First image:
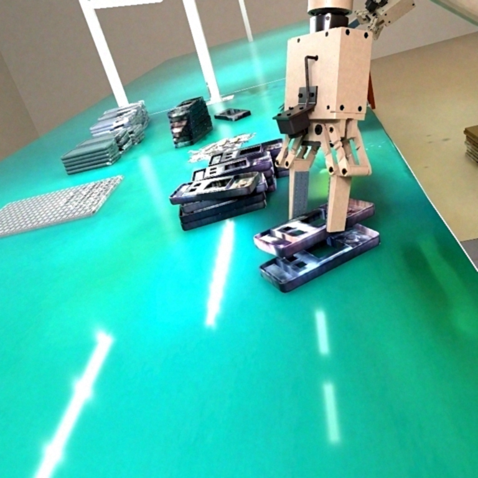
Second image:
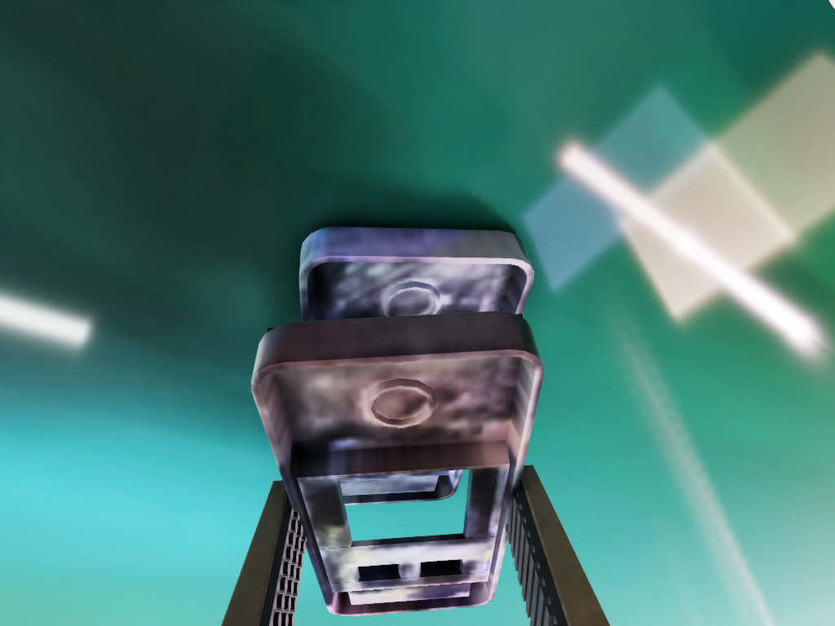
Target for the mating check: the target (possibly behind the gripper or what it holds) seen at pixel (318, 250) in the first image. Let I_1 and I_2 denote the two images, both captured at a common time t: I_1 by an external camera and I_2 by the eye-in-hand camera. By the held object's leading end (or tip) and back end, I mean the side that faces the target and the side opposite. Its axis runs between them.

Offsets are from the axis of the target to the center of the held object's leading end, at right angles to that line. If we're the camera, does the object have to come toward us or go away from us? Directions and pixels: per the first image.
toward us
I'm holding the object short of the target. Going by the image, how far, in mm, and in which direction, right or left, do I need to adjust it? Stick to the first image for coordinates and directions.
2.1 mm, left
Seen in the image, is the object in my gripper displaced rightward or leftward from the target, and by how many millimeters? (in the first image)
Rightward, 2.1 mm
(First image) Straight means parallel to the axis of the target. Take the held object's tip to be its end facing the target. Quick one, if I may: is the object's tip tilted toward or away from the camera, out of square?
Toward
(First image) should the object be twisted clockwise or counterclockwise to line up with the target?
clockwise
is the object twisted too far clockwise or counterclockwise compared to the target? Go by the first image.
counterclockwise
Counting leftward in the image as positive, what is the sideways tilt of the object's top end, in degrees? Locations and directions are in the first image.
-2°
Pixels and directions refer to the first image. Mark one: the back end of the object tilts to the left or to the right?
right
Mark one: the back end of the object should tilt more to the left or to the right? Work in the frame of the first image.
left
